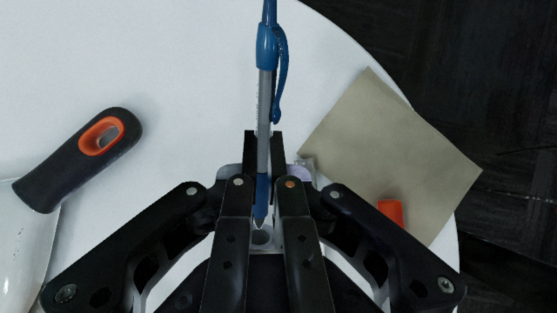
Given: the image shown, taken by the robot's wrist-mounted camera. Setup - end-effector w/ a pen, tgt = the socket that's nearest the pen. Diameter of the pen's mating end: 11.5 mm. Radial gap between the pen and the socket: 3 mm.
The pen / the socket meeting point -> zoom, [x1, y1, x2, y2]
[190, 170, 310, 290]
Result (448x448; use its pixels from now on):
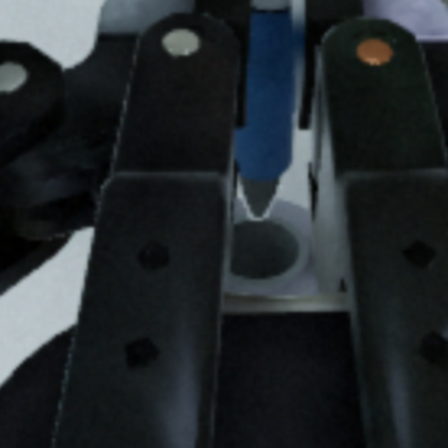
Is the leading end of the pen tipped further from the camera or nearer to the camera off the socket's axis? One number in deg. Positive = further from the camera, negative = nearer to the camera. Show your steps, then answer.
Leading end at (257, 211)
30 mm back along its center line: (264, 99)
If it were straight, that would be at (265, 76)
The difference has a component of 20.2 px nearer to the camera
At about 3.13 px/mm, that's 20.2 / 3.13 = 6.5 mm
Its rear end leans asin(6.5 / 30) = 13° that way, so its leading end points further from the camera
Final answer: +13
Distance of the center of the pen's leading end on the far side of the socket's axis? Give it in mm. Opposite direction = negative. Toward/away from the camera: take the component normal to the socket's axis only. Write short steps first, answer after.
Leading end at (257, 211), socket at (256, 248)
Gap along the axis ≈ 15.6 mm
Pushed straight in, it lands at (254, 275)
Its miss has a component of 27.3 px nearer to the camera
Scale that way ≈ 3.51 px/mm
Offset = 27.3 / 3.51 = 7.8 mm
Final answer: -7.8
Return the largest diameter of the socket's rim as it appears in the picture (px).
86 px
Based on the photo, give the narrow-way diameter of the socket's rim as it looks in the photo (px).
59 px
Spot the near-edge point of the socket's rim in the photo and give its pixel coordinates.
(255, 279)
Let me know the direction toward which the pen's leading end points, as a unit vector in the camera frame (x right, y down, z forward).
[-0.08, 0.79, 0.60]
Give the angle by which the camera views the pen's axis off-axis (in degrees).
38°
